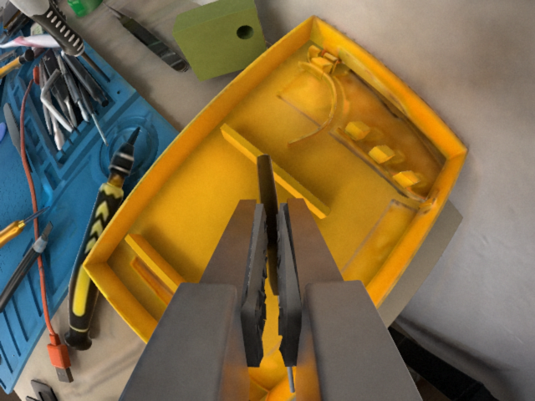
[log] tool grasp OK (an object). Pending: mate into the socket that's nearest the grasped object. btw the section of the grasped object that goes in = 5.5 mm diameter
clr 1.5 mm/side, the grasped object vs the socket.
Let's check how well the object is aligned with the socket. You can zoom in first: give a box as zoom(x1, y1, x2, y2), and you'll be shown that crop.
zoom(90, 0, 370, 280)
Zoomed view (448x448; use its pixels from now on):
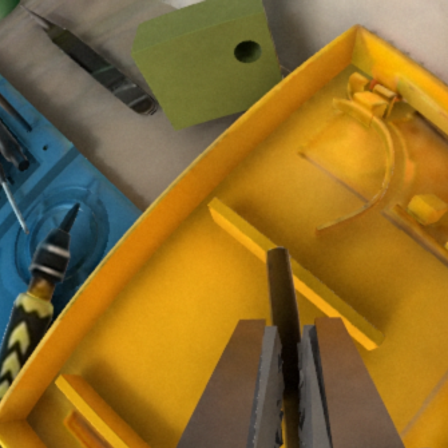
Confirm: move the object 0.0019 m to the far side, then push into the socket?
Not yet. That move goes the wrong way. Tilt the object's rear end 11 deg to the near side, pivoting on its leading end. Move the object 0.0019 m to the near side. Then guide it straight in.
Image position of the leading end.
[276, 250]
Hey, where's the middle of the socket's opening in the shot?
[248, 52]
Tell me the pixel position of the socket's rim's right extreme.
[262, 50]
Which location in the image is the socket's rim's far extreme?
[249, 63]
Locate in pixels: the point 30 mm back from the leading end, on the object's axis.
[295, 405]
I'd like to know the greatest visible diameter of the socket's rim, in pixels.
28 px
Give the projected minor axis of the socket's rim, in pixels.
23 px
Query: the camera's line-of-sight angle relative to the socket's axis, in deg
31 deg
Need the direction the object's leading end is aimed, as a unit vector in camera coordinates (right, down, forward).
[-0.12, -0.98, 0.17]
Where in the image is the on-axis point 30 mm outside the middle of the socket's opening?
[256, 111]
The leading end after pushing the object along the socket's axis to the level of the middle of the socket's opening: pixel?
[249, 56]
